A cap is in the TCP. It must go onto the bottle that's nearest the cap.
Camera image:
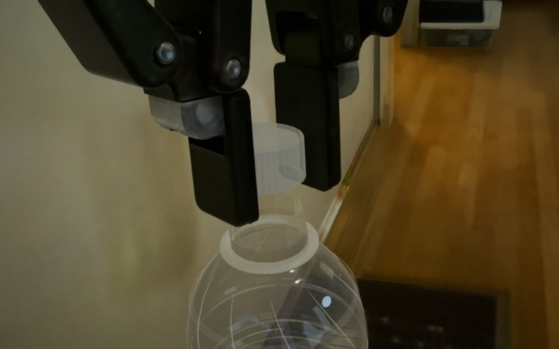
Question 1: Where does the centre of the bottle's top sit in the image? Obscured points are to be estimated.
(266, 207)

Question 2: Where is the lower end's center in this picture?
(258, 177)

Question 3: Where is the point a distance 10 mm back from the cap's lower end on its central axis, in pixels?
(256, 146)

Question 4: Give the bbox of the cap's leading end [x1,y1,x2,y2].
[210, 160, 306, 196]

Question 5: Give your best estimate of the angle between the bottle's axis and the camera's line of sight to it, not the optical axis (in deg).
59

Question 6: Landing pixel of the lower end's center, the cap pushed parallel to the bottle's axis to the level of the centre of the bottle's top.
(260, 205)

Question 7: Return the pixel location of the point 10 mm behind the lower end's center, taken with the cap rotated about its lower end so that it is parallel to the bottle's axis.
(255, 147)

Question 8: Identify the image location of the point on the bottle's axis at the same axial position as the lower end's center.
(263, 179)

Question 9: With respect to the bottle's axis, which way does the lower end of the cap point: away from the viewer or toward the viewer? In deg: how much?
7 degrees toward

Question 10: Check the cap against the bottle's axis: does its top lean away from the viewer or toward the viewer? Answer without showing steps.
Away

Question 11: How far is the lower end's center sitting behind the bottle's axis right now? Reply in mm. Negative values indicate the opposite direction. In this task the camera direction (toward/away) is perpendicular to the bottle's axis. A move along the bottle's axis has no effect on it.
1.5

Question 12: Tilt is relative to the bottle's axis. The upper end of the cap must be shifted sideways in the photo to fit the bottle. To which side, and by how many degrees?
Left, 2°

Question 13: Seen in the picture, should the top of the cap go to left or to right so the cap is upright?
left

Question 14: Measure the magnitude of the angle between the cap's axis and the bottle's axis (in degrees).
7
